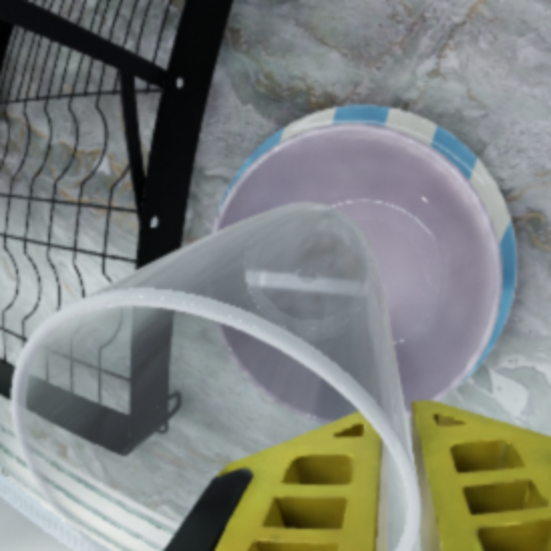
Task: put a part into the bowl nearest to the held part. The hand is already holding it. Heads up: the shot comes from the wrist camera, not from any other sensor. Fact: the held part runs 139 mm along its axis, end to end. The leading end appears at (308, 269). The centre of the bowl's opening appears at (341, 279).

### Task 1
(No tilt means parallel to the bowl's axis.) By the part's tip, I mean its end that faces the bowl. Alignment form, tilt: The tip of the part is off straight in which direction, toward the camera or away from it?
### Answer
The tip is off straight by 5° away from the camera.

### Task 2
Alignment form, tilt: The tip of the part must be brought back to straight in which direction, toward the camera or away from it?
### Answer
The tip must be brought back 5° toward the camera.

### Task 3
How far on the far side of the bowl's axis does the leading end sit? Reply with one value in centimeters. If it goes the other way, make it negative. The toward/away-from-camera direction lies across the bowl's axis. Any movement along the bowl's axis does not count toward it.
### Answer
0.76

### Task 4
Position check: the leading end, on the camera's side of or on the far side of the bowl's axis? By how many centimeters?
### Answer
0.76 cm to the far side

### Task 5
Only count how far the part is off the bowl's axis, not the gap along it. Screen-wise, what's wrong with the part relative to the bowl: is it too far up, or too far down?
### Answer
It's too far up on the screen.

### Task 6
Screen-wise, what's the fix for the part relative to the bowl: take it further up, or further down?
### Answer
Take it further down on the screen.

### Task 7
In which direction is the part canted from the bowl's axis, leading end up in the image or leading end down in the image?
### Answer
Up

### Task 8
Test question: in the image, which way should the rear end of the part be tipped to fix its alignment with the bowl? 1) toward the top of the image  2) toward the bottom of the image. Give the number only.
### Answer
1
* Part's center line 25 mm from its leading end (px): (297, 289)
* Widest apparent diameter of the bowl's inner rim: 293 px
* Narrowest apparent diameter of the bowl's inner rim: 282 px

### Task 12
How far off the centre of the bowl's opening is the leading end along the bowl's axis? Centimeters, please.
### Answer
Hard to tell at this size: roughly 1.40 to 3.70 cm. A closer look would settle it.
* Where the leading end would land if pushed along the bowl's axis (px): (323, 266)
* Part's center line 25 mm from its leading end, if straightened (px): (287, 272)
